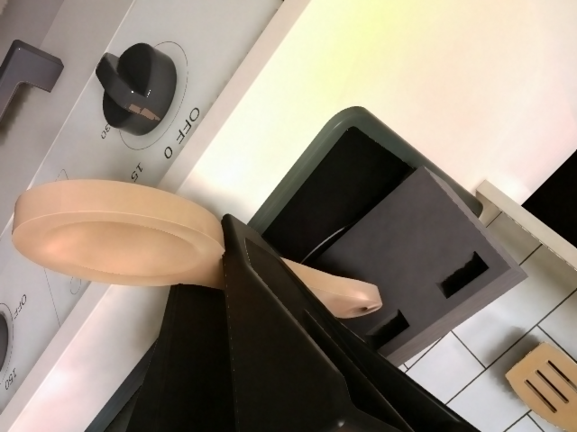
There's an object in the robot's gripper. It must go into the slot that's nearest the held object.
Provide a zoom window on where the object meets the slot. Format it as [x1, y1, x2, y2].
[250, 200, 410, 360]
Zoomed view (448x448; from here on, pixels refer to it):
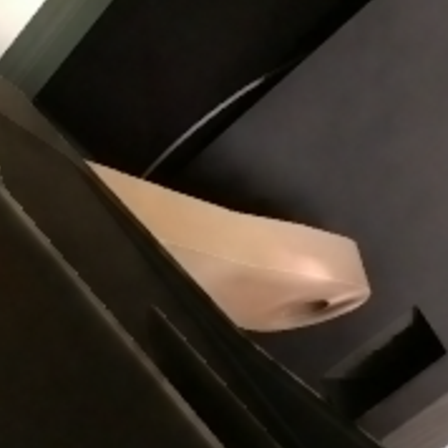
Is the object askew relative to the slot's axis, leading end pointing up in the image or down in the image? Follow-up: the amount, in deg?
Down, 5 degrees
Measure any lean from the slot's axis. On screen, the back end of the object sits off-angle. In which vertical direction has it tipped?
Up
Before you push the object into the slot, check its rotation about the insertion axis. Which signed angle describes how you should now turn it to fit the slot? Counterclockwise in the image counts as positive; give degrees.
+15°
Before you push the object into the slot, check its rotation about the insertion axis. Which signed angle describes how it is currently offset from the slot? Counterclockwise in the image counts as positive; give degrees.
-15°
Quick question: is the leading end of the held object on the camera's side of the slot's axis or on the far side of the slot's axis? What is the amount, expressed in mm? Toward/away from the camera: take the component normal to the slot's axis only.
Far side, 5 mm
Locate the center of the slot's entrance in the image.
(380, 365)
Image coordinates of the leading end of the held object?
(329, 293)
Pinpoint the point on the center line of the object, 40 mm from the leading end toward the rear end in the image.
(194, 254)
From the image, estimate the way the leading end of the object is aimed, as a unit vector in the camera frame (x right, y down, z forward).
[0.60, 0.28, 0.75]
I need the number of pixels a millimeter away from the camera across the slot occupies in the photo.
5.7
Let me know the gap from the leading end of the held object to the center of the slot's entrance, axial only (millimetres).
8 mm
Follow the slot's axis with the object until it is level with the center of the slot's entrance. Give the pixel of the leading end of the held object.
(353, 296)
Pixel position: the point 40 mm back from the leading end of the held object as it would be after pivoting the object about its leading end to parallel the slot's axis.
(188, 278)
